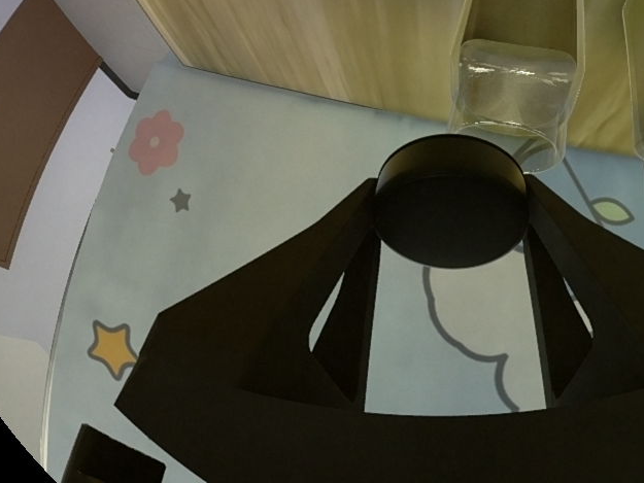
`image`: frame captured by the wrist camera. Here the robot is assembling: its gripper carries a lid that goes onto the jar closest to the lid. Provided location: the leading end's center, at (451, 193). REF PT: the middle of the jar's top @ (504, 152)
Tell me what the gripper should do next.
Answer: Swing the lid's rear end 8° to the left and 28° further from the camera, pivoting on its leading end. Move the lid 13.2 mm to the right. Then push it straight on.
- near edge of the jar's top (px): (513, 123)
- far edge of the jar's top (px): (497, 174)
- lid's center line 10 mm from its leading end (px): (450, 218)
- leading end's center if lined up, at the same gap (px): (496, 201)
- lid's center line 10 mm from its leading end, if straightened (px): (444, 225)
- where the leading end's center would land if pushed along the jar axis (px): (462, 144)
